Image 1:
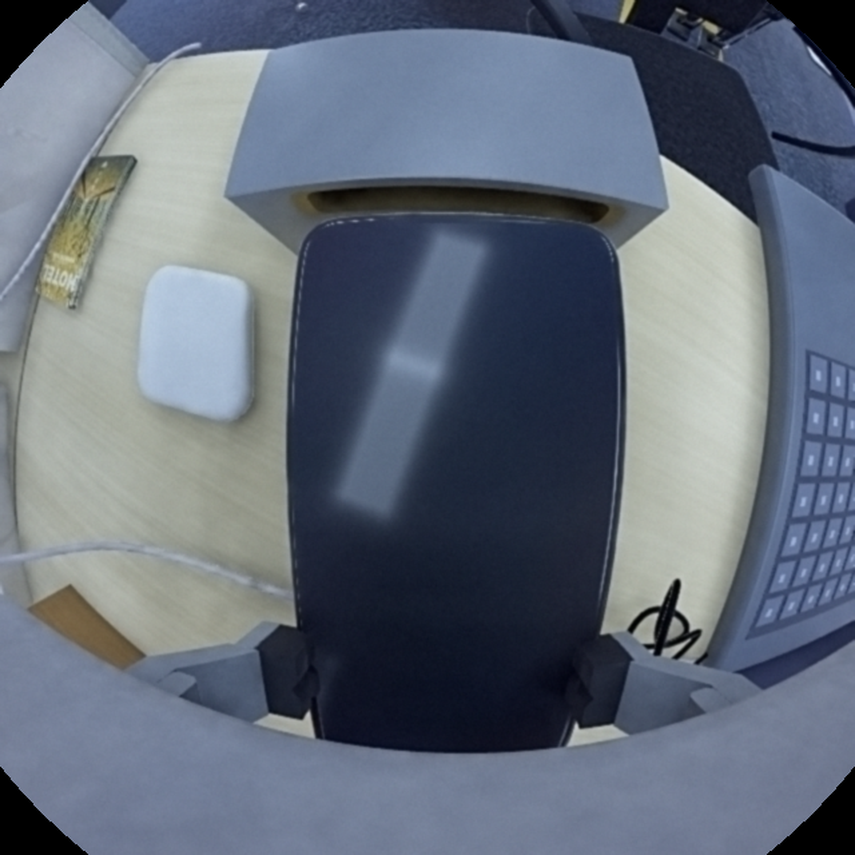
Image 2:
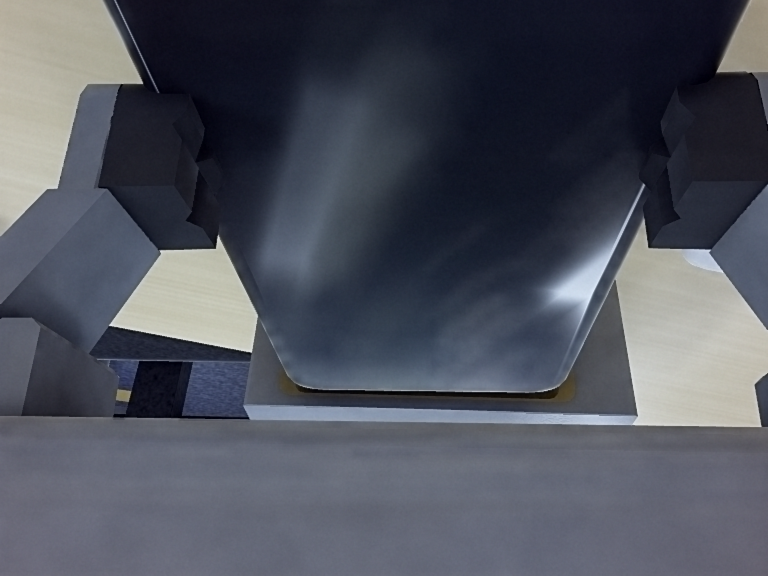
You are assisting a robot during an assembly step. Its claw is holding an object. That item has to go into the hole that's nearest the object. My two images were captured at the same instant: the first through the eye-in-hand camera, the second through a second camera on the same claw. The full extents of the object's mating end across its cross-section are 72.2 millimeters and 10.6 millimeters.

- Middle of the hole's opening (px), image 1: (458, 198)
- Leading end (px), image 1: (459, 219)
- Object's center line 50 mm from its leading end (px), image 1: (457, 442)
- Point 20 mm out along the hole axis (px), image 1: (456, 274)
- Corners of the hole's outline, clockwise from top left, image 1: (302, 193), (614, 205), (596, 224), (318, 213)
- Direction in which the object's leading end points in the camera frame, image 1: [0.02, -1.00, -0.02]
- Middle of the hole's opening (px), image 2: (425, 375)
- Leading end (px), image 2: (425, 375)
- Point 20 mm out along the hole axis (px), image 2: (427, 342)
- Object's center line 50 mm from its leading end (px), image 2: (424, 288)
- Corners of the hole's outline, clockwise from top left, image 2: (297, 353), (556, 359), (560, 399), (293, 392)
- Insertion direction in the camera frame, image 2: [0.03, 0.54, 0.84]
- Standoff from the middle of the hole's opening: 8 mm
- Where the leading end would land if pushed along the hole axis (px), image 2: (425, 387)
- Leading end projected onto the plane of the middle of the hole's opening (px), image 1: (459, 191)
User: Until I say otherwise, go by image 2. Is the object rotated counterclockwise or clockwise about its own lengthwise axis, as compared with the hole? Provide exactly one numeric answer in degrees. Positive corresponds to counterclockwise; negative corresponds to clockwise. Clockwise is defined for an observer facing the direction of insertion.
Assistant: 0
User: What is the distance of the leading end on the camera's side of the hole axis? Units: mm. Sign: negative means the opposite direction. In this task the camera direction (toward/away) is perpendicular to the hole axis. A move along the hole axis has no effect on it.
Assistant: 4
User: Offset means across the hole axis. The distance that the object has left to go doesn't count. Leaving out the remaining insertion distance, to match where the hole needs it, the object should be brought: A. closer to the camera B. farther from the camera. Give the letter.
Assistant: B
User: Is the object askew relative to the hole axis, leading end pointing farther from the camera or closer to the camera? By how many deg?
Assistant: Farther, 5 deg
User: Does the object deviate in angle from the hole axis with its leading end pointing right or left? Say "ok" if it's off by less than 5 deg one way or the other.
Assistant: ok
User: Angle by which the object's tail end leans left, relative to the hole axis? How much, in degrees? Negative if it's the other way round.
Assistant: 1
